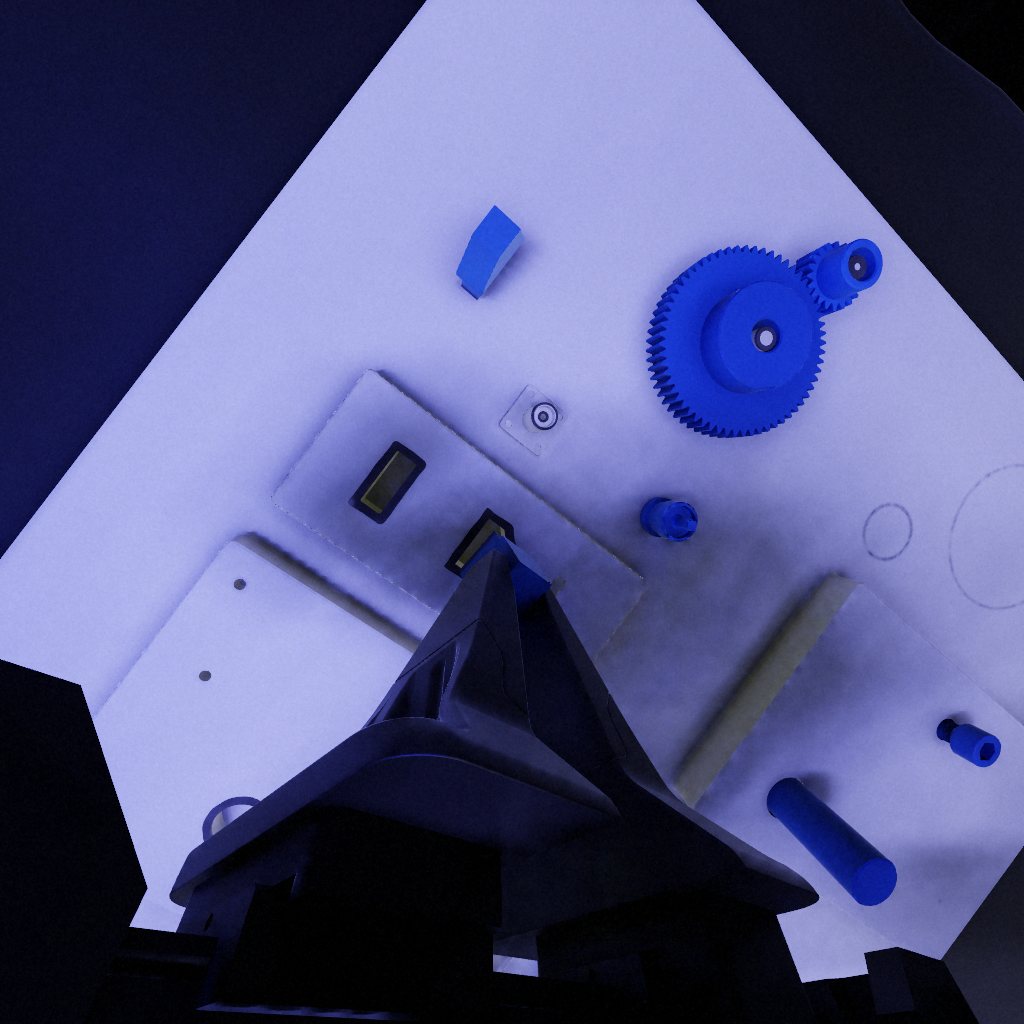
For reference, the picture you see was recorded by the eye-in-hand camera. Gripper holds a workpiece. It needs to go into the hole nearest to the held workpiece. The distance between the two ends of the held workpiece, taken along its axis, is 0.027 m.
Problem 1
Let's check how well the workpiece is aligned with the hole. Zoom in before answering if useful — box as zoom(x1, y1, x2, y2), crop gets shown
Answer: zoom(420, 500, 540, 620)
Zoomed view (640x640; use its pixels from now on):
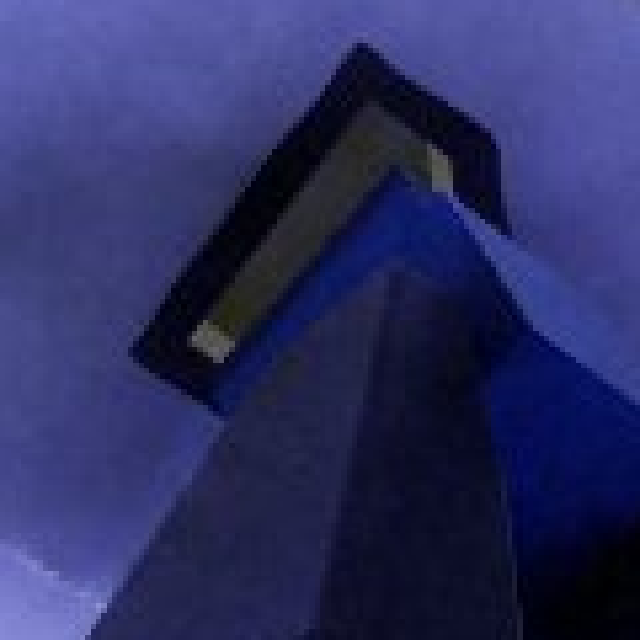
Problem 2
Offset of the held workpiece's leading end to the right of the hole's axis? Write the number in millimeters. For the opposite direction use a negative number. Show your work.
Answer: Leading end at (351, 306), hole at (343, 267)
Gap along the axis ≈ 8.3 mm
Pushed straight in, it lands at (336, 277)
Its miss has a component of 6.5 px left
Scale that way ≈ 16.34 px/mm
Offset = 6.5 / 16.34 = 0.4 mm
Answer: -0.4
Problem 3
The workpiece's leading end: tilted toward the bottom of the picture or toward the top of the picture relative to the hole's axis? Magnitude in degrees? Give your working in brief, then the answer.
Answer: Leading end at (351, 306)
10 mm back along its center line: (393, 387)
If it were straight, that would be at (372, 345)
The difference has a component of 45.1 px toward the bottom of the picture
At about 18.2 px/mm, that's 45.1 / 18.2 = 2.5 mm
Its rear end leans asin(2.5 / 10) = 14° that way, so its leading end points toward the top of the picture
Answer: Up, 14°
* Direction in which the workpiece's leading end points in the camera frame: [-0.28, -0.35, 0.89]
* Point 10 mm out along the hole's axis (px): (361, 302)
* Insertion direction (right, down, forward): [-0.17, -0.11, 0.98]
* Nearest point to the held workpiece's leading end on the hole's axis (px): (358, 295)
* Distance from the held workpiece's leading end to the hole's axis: 0.7 mm
